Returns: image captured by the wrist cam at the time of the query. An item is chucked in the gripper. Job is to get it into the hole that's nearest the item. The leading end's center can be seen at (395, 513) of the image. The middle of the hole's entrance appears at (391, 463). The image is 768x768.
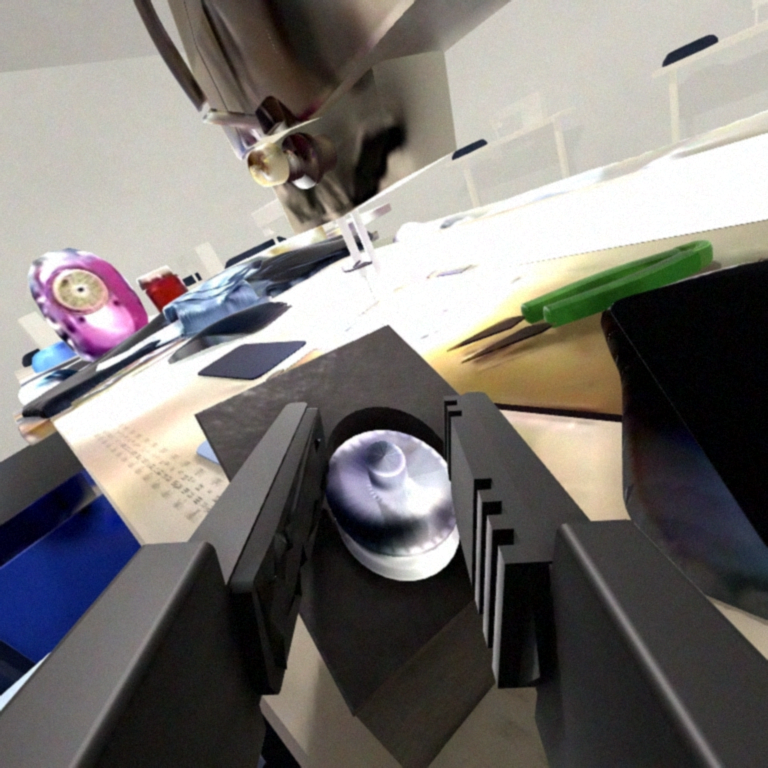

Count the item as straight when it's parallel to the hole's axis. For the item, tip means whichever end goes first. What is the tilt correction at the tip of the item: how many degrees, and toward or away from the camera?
5° away from the camera

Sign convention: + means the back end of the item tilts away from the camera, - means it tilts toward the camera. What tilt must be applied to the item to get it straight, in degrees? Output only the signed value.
-5

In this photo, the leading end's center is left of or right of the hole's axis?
Right

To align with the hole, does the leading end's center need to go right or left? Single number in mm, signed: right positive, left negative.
-3
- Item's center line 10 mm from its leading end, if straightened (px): (401, 491)

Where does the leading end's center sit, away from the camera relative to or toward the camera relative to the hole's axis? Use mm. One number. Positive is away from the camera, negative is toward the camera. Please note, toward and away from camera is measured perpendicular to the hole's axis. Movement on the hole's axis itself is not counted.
-11
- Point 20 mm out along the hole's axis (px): (400, 408)
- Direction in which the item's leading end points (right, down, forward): [0.07, 0.71, 0.71]
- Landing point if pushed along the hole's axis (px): (394, 517)
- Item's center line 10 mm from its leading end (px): (392, 484)
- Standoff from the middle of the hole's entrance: 3 mm

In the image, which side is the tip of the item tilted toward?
Right

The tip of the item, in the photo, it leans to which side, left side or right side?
right
